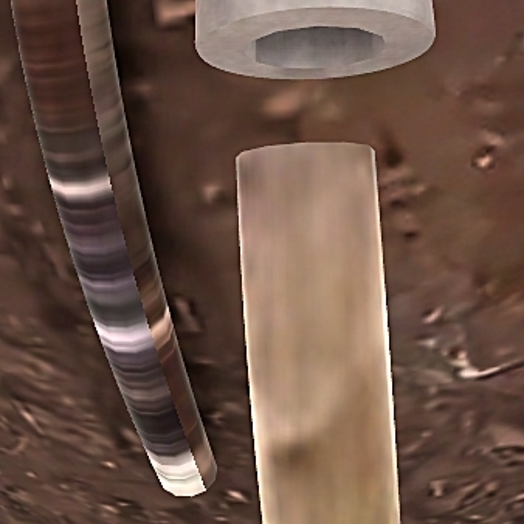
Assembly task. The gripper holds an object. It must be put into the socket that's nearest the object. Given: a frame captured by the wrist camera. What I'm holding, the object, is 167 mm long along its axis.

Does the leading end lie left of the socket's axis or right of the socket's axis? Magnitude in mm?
2.1 mm left
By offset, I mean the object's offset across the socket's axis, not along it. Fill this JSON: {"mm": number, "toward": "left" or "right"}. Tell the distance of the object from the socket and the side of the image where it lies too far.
{"mm": 2.1, "toward": "left"}
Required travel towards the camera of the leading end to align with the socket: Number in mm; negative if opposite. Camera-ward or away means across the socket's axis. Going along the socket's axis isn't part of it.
0.4
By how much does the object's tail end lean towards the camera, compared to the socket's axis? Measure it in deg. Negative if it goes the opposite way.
1.8
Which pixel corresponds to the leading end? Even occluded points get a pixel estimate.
[305, 154]
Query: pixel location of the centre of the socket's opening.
[315, 49]
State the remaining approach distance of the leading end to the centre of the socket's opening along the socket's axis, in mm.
14.3 mm
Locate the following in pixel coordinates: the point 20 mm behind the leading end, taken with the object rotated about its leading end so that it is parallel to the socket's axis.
[313, 304]
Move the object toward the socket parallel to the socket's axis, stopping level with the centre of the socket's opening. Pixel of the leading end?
[300, 51]
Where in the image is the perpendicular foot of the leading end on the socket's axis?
[321, 153]
